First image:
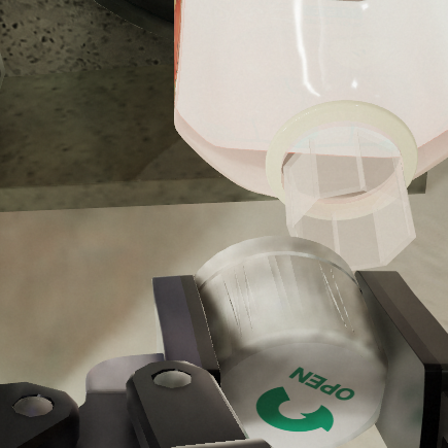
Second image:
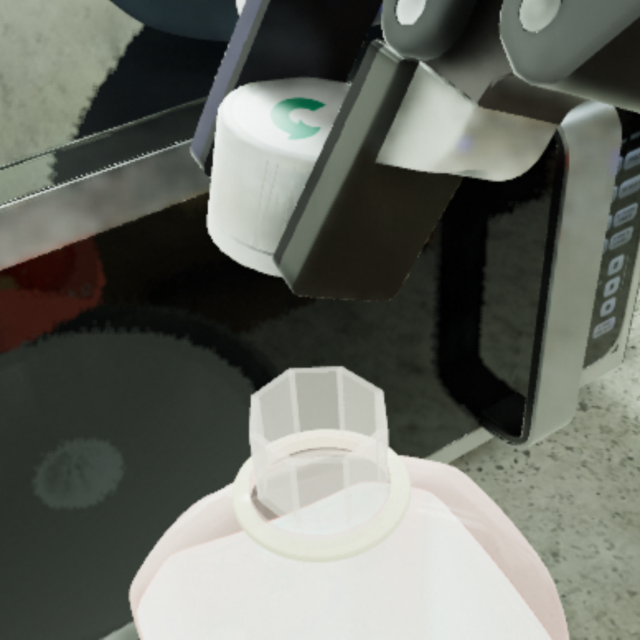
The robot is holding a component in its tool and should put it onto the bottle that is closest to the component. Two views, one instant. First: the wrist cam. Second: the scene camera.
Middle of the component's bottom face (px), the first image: (268, 302)
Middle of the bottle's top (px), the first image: (351, 231)
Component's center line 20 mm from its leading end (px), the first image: (288, 385)
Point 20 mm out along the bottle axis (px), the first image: (361, 307)
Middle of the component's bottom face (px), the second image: (298, 230)
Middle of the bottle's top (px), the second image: (317, 412)
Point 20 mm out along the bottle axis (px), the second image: (310, 323)
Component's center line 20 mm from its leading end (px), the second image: (311, 129)
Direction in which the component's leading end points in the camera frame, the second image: [-0.04, 0.77, 0.64]
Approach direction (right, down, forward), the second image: [0.13, 0.81, 0.58]
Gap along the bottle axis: 26.0 mm
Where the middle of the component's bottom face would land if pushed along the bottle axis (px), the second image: (306, 343)
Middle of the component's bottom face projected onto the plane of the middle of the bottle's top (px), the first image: (264, 202)
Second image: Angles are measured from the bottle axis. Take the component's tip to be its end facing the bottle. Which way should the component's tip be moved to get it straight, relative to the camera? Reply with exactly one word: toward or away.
toward
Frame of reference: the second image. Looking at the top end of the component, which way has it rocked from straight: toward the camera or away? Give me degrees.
Toward the camera, 3.6°
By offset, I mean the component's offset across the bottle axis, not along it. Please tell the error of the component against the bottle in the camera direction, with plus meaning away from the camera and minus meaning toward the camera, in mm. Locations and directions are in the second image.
+19.0 mm
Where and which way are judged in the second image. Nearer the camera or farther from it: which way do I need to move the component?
Nearer the camera.
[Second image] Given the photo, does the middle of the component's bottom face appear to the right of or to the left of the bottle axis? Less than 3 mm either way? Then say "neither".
neither
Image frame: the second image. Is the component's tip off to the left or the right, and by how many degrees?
The left, 9.6°
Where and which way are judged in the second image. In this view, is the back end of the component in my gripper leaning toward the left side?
No
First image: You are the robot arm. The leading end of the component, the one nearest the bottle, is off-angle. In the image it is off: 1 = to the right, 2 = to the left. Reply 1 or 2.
2
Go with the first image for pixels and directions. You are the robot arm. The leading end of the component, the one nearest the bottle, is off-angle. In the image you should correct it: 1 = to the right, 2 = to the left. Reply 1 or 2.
1
